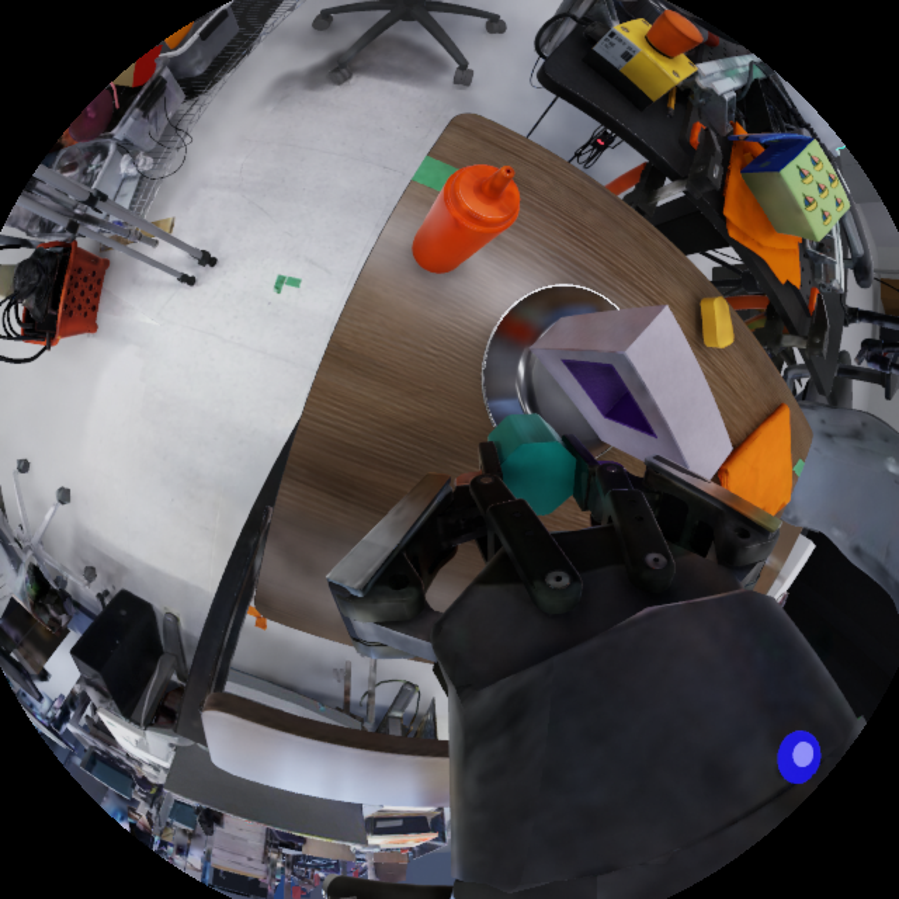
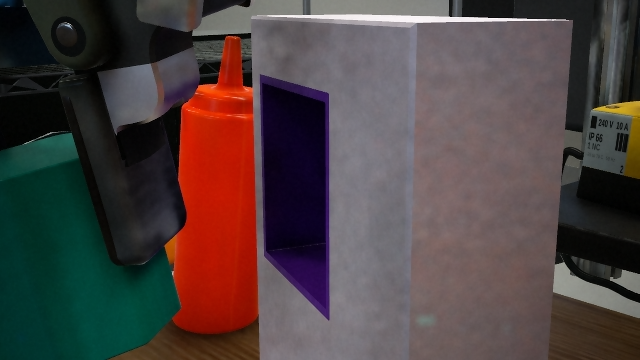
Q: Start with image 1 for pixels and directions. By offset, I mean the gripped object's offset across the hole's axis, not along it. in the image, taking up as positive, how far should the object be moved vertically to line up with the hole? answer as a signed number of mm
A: -4.4 mm
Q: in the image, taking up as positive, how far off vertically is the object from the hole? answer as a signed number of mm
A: +4.4 mm
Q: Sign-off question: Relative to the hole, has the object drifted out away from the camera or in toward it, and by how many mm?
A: Out away from the camera, 2.2 mm
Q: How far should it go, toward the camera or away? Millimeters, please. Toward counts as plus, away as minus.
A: +2.2 mm
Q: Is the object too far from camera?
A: Yes
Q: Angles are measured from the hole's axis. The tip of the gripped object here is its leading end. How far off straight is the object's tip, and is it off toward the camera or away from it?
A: 12°, toward the camera
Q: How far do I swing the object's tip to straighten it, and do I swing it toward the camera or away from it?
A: 12°, away from the camera
